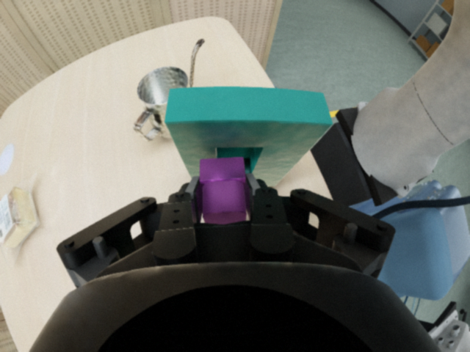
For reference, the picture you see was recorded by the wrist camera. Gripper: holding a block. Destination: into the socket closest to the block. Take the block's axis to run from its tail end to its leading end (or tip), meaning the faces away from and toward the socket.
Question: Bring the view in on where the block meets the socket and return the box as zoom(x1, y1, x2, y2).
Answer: zoom(180, 110, 320, 250)
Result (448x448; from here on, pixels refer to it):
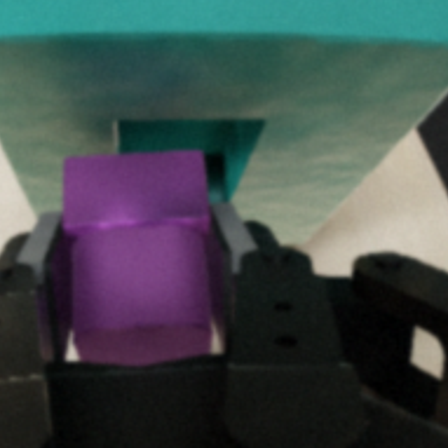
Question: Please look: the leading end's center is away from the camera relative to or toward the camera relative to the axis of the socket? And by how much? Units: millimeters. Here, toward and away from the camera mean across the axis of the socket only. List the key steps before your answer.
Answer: Leading end at (138, 226), socket at (181, 172)
Gap along the axis ≈ 17.5 mm
Pushed straight in, it lands at (136, 162)
Its miss has a component of 11.0 px toward the camera
Scale that way ≈ 1.33 px/mm
Offset = 11.0 / 1.33 = 8.3 mm
Answer: 8.3 mm toward
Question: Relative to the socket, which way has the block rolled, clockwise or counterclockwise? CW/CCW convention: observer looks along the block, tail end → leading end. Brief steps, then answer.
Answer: Across its leading end, its midline runs from (79, 229) to (197, 223)
Matched to the socket, that would run from (78, 228) to (197, 224)
So it's rolled about 2° counterclockwise
Answer: counterclockwise
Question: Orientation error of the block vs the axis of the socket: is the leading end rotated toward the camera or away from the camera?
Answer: away
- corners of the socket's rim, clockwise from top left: (113, 120), (267, 119), (227, 208), (119, 210)
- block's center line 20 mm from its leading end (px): (141, 297)
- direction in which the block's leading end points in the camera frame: [-0.07, -0.85, 0.52]
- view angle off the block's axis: 60°
